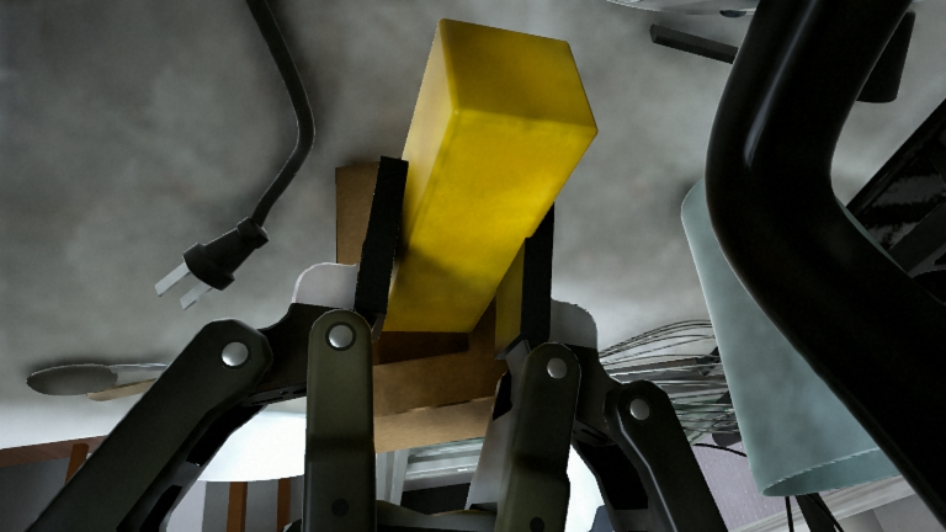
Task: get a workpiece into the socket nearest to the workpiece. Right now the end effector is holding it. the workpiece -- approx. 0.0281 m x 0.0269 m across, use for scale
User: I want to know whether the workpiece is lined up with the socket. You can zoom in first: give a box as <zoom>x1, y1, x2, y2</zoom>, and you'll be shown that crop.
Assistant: <zoom>170, 20, 610, 460</zoom>
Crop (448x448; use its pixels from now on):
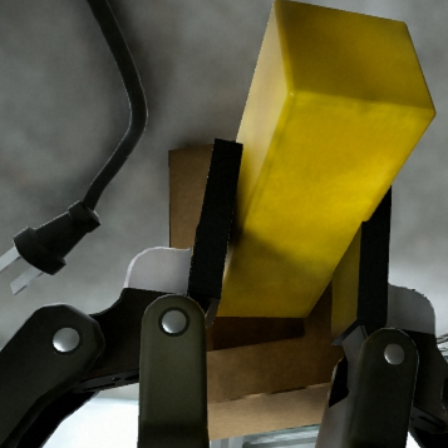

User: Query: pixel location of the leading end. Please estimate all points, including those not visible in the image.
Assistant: [257, 277]

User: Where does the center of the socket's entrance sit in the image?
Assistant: [249, 300]

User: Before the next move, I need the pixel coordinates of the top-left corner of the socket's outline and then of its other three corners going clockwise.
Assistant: [197, 266], [293, 252], [305, 336], [200, 352]

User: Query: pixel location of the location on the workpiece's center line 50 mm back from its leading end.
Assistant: [304, 167]

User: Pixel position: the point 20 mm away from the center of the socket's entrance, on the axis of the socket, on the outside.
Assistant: [238, 267]

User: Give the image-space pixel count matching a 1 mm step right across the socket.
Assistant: 3.3

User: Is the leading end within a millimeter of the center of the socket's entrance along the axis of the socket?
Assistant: No

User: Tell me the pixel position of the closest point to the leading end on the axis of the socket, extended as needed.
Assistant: [244, 285]

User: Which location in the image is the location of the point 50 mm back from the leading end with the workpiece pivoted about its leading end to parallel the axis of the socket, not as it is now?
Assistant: [225, 167]

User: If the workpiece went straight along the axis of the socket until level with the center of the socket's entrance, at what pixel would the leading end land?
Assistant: [261, 292]

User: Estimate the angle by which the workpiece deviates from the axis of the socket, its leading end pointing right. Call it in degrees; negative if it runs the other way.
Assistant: -20

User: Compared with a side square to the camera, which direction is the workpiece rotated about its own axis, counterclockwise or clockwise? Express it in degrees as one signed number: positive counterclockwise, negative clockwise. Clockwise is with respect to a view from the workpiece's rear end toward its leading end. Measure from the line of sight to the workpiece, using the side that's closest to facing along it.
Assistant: 25
